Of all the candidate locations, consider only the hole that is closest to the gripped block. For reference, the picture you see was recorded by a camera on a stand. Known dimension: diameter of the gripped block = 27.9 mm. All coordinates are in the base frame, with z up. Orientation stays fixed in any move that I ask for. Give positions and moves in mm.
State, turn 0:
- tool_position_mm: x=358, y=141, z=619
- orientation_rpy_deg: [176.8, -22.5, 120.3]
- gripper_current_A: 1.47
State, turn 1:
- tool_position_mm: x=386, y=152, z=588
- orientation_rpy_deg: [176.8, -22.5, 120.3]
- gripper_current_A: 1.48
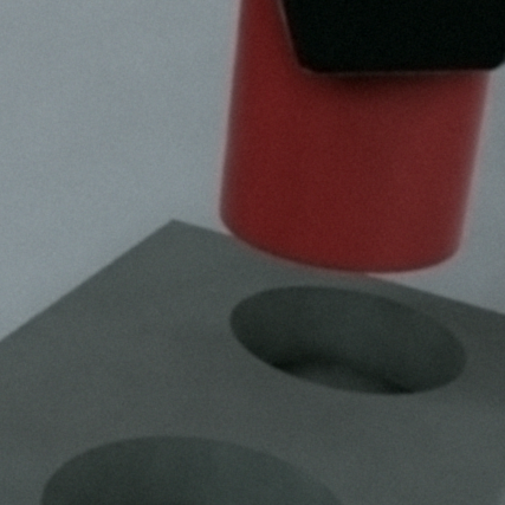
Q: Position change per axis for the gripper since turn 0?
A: x=28, y=11, z=-31
